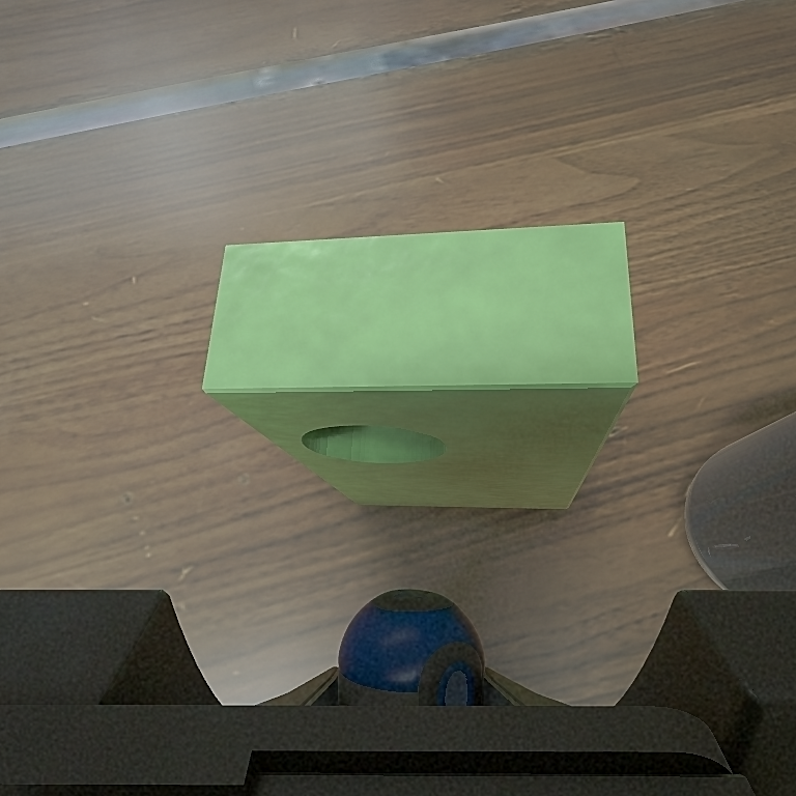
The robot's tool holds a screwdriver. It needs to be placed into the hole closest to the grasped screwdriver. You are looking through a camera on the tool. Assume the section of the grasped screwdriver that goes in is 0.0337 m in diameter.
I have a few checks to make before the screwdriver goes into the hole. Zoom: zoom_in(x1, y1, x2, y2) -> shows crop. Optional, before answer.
zoom_in(90, 310, 520, 740)
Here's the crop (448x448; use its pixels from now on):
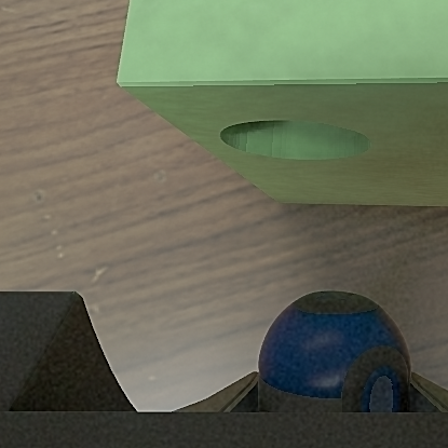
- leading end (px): (336, 294)
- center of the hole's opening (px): (295, 142)
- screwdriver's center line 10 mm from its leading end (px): (335, 341)
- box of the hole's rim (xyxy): [220, 120, 370, 159]
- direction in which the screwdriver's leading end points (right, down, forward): [0.03, -1.00, 0.09]
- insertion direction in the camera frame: [0.05, -0.94, 0.33]
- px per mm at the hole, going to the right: 4.2
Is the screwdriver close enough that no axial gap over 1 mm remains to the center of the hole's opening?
no
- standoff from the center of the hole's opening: 33.7 mm
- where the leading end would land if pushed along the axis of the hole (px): (341, 148)
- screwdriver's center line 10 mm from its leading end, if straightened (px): (334, 342)
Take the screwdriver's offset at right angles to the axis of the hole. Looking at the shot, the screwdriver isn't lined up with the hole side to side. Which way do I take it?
Left
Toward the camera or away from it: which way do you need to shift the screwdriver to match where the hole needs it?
Toward
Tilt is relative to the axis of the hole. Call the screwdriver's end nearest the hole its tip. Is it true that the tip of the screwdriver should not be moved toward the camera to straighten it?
Yes
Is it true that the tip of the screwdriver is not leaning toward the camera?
No
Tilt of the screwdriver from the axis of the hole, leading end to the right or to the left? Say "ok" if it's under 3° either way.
ok
